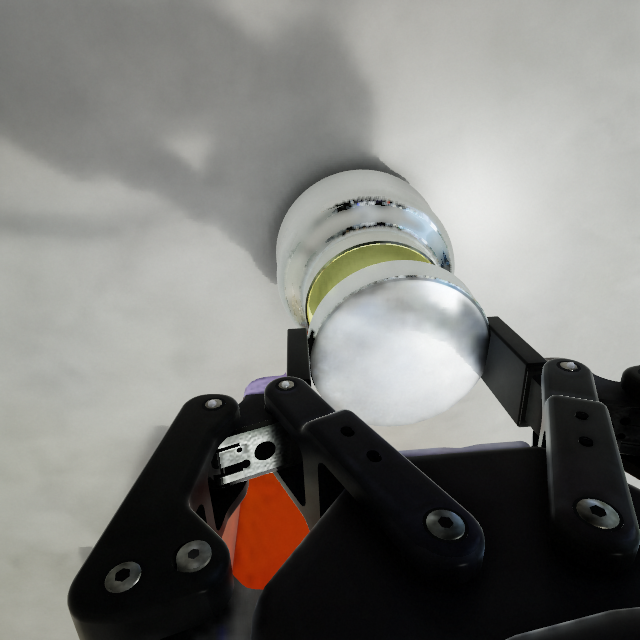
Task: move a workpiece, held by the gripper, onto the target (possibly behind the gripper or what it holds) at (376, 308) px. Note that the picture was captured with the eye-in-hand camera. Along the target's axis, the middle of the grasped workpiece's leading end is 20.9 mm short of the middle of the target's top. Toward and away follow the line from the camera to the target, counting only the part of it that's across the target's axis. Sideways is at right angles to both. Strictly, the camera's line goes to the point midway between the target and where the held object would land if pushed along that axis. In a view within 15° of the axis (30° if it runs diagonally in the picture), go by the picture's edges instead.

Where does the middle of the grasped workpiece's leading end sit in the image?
(393, 339)

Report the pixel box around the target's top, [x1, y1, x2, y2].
[304, 242, 445, 365]

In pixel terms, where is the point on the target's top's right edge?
(445, 284)

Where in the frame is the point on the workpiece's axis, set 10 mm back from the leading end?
(399, 355)

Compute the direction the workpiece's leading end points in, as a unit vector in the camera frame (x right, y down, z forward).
[-0.07, -0.51, 0.86]

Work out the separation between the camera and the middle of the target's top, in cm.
18.8 cm

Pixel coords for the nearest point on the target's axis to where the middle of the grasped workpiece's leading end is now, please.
(385, 336)

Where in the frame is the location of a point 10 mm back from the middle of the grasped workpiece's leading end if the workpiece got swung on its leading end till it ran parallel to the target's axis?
(399, 355)

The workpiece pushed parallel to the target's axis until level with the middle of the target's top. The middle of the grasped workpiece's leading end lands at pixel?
(383, 310)

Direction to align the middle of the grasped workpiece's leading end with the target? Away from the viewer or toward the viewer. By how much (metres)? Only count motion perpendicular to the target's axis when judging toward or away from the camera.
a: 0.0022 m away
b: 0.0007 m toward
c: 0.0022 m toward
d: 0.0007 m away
c

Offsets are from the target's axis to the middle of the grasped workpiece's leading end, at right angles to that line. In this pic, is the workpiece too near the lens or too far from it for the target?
Too far
